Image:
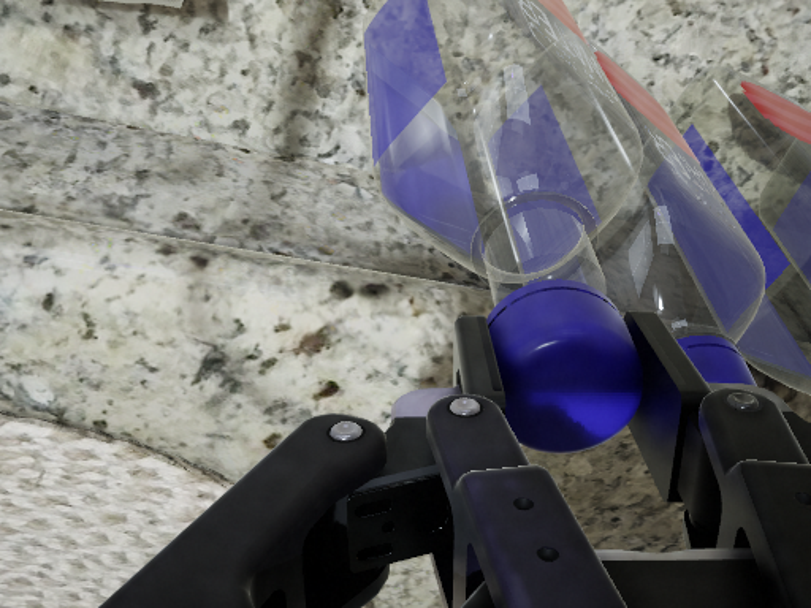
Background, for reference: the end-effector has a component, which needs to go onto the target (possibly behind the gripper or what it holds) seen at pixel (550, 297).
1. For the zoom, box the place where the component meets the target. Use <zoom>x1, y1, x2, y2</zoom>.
<zoom>380, 160, 690, 470</zoom>
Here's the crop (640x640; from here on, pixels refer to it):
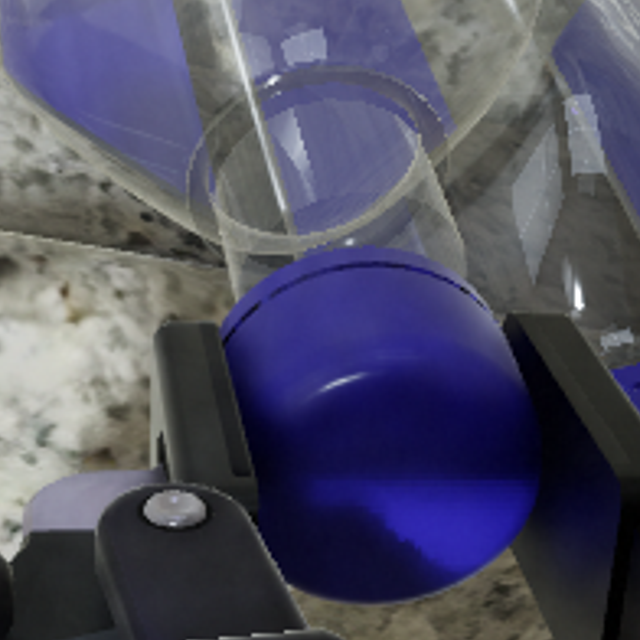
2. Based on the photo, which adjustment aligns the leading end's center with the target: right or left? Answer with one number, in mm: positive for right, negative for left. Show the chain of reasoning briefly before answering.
Leading end at (352, 378), target at (350, 284)
Gap along the axis ≈ 17.0 mm
Pushed straight on, it lands at (321, 271)
Its miss has a component of 24.5 px left
Scale that way ≈ 9.16 px/mm
Offset = 24.5 / 9.16 = 2.7 mm
=> 2.7
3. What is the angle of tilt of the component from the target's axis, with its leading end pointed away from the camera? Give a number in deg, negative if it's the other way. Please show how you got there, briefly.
If it were straight, the component would be seen about 46° from end-on
It's seen about 34° from end-on
Its tail end leans 46 - 34 = 12° towards the camera, so its leading end points away from the camera
=> 12
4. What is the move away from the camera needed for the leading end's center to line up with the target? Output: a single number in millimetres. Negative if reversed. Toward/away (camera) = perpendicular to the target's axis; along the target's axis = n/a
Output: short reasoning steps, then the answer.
Leading end at (352, 378), target at (350, 284)
Gap along the axis ≈ 17.0 mm
Pushed straight on, it lands at (321, 271)
Its miss has a component of 20.3 px towards the camera
Scale that way ≈ 6.69 px/mm
Offset = 20.3 / 6.69 = 3.0 mm
=> 3.0
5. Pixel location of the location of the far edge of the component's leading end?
(388, 492)
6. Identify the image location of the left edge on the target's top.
(238, 317)
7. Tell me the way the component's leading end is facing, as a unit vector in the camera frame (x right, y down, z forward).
[-0.01, -0.50, 0.87]
